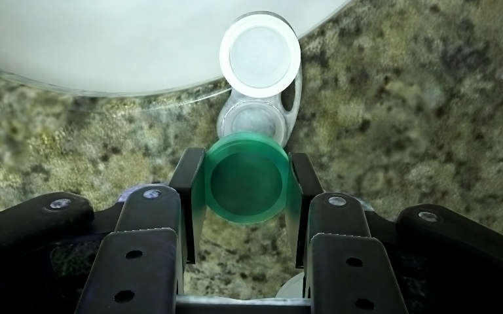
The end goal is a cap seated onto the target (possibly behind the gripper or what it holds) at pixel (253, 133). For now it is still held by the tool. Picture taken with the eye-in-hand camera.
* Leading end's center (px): [246, 173]
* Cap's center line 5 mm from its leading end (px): [246, 179]
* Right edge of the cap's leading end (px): [290, 175]
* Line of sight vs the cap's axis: 26°
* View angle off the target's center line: 17°
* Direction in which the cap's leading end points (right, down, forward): [0.00, -0.39, 0.92]
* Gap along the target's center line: 28.2 mm
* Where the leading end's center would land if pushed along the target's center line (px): [248, 147]

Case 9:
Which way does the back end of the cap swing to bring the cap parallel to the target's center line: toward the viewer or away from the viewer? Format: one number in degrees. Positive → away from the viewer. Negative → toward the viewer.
-3

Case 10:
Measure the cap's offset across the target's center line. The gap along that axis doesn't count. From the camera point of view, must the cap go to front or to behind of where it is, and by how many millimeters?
To front, 6.1 mm

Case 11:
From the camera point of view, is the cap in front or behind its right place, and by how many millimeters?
Behind, 6.1 mm
